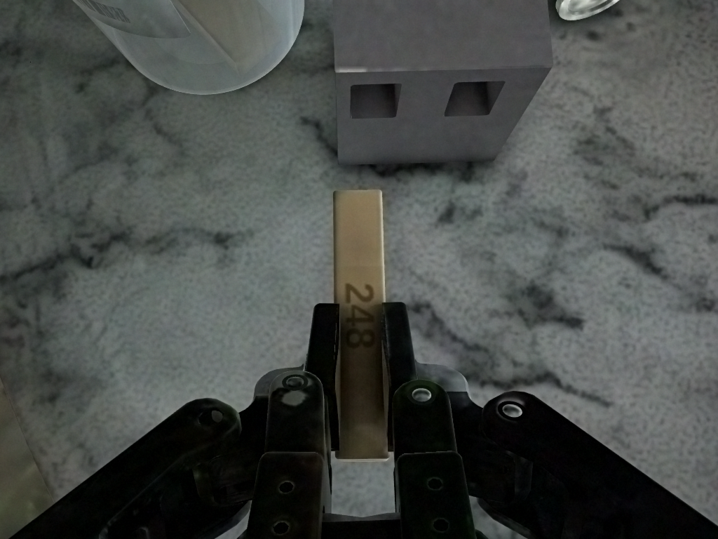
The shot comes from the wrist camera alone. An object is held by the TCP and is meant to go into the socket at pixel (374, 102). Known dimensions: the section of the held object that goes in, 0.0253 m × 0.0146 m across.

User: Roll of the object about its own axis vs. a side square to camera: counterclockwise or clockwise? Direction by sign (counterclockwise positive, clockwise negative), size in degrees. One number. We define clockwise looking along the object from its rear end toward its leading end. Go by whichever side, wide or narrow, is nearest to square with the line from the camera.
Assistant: 1

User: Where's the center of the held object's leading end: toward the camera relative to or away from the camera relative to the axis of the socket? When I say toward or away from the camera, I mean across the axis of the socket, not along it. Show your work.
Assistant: Leading end at (358, 205), socket at (374, 102)
Gap along the axis ≈ 39.0 mm
Pushed straight in, it lands at (353, 86)
Its miss has a component of 16.5 px toward the camera
Scale that way ≈ 1.33 px/mm
Offset = 16.5 / 1.33 = 12.4 mm
Answer: Toward

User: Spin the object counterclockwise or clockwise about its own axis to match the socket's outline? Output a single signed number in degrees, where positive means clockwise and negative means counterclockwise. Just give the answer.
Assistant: 2

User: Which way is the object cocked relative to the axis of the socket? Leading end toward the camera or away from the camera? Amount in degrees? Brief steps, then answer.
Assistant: If it were straight, the object would be seen about 74° from end-on
It's seen about 68° from end-on
Its rear end leans 74 - 68 = 6° toward the camera, so its leading end points away from the camera
Answer: Away, 6°

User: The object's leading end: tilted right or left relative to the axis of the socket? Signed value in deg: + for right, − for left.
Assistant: 1

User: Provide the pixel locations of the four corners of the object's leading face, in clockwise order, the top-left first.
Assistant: (332, 189), (382, 188), (380, 220), (336, 220)

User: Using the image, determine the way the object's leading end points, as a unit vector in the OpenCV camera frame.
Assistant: [-0.01, -0.96, 0.30]
